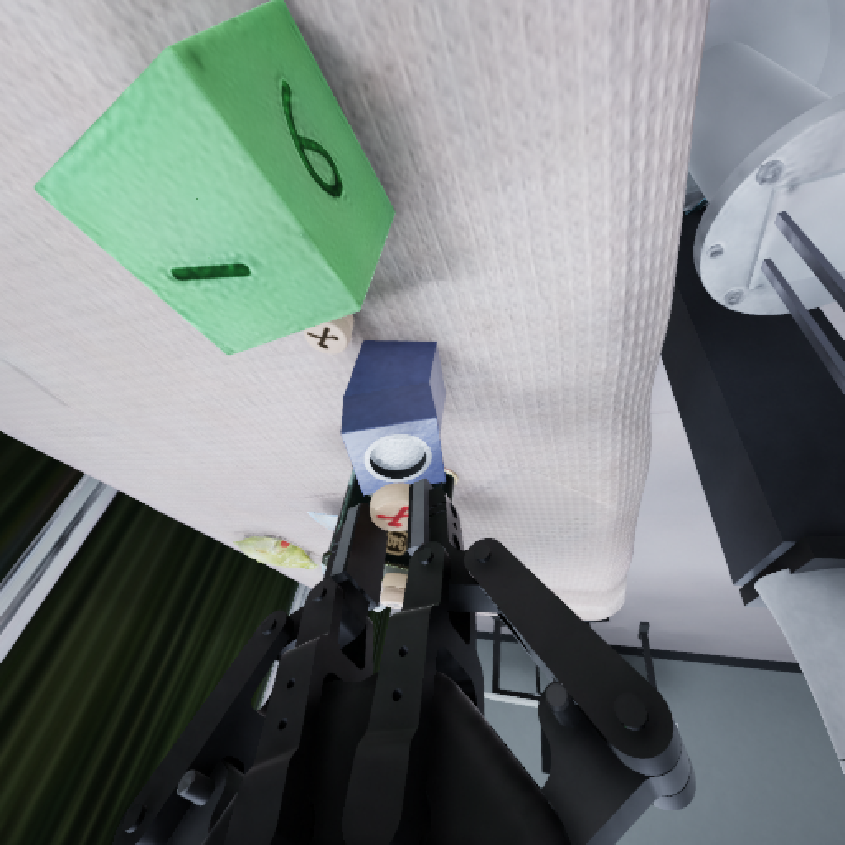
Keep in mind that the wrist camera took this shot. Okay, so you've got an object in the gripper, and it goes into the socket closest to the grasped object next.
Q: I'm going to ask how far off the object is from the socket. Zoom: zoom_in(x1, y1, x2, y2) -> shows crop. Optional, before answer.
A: zoom_in(330, 380, 500, 550)
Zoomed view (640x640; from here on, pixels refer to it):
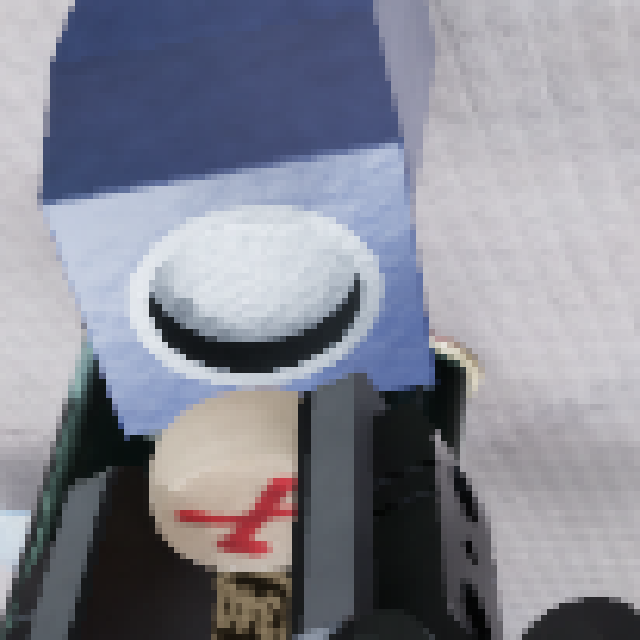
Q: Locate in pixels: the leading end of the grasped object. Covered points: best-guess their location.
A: [255, 445]
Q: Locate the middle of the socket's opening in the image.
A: [256, 300]
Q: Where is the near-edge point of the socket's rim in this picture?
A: [250, 221]
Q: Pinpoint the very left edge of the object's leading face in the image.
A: [154, 455]
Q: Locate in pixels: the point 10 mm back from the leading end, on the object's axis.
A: [261, 519]
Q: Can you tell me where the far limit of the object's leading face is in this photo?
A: [260, 503]
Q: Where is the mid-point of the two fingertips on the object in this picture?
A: [255, 524]
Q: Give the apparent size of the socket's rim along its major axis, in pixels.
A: 215 px
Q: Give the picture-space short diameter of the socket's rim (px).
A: 151 px
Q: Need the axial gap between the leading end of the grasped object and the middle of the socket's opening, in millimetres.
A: 27.1 mm
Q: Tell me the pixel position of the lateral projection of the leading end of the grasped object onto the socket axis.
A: [270, 463]
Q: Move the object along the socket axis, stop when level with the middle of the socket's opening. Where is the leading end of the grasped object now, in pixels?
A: [242, 283]
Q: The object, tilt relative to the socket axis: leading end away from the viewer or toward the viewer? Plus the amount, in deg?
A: toward, 3°
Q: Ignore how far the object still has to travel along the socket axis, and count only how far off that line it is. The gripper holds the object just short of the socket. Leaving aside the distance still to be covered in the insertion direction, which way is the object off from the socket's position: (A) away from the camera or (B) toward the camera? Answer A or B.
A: B
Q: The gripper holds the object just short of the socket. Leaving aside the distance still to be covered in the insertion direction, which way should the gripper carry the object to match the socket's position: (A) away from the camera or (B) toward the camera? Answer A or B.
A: A
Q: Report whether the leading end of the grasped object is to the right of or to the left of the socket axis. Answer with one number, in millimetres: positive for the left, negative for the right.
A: 1.6
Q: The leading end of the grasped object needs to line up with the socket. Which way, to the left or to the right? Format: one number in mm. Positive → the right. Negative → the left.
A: 1.6
